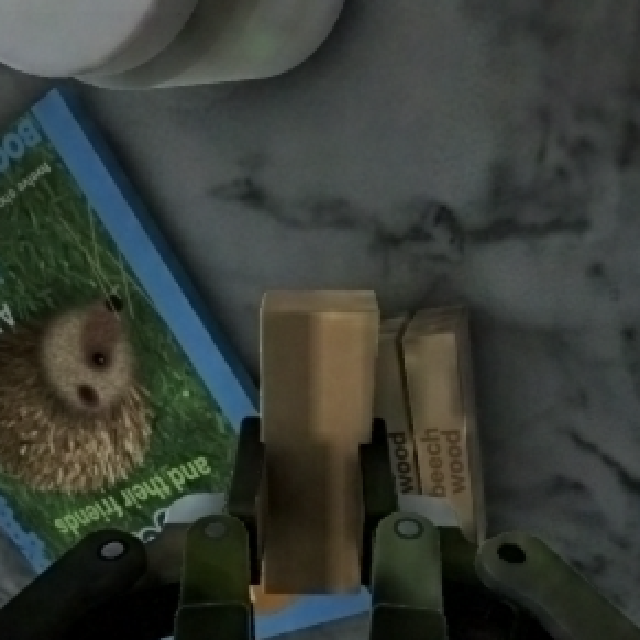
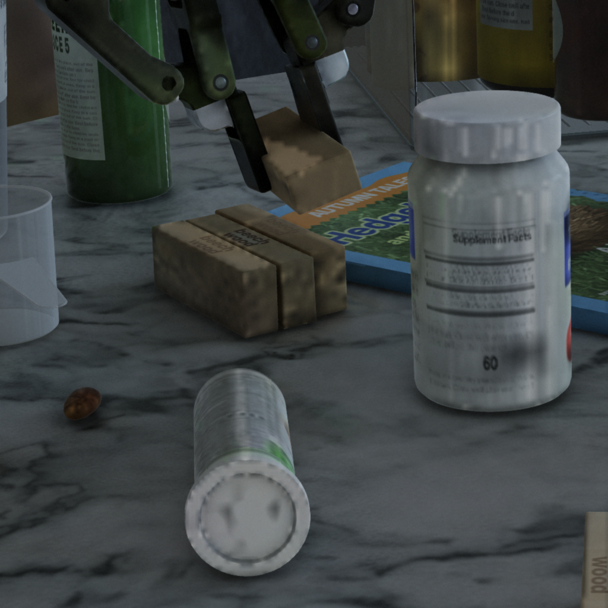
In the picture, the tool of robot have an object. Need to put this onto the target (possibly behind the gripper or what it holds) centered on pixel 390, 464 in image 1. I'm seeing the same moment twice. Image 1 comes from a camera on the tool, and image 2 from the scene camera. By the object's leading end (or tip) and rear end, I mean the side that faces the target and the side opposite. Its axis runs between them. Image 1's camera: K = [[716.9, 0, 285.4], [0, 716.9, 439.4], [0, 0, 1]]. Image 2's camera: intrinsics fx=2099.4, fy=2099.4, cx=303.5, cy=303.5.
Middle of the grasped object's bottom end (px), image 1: (315, 437)
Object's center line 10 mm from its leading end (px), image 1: (315, 456)
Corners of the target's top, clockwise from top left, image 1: (342, 345), (396, 339), (433, 570), (385, 570)
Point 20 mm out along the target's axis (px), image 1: (377, 501)
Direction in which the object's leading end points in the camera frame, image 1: [0.04, -0.47, 0.88]
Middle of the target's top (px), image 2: (246, 237)
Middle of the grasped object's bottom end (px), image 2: (299, 177)
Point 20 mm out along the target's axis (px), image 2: (243, 186)
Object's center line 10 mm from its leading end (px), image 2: (291, 153)
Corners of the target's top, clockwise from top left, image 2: (183, 219), (216, 212), (314, 256), (279, 264)
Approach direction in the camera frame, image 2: [0.05, 0.95, 0.32]
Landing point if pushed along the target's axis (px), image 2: (302, 245)
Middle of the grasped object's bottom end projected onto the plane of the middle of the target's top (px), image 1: (339, 395)
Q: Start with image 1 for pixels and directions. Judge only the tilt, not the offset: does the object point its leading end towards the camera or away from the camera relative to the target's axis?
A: Away
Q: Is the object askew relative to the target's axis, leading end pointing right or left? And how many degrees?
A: 14° left
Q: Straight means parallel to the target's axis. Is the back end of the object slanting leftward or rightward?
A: It slants rightward.
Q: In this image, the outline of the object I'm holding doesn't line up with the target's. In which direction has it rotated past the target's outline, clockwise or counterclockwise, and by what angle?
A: Clockwise, 13°.
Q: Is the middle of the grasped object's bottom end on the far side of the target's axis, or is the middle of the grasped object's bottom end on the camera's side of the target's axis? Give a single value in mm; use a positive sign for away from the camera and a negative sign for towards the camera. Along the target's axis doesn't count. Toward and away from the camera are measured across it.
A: -13.5
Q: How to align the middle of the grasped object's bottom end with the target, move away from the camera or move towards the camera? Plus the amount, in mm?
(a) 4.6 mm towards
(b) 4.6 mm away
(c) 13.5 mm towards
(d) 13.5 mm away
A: d
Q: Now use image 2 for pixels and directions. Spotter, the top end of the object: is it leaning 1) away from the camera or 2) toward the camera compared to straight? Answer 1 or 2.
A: 2
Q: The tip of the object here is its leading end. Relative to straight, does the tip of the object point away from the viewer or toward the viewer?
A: away
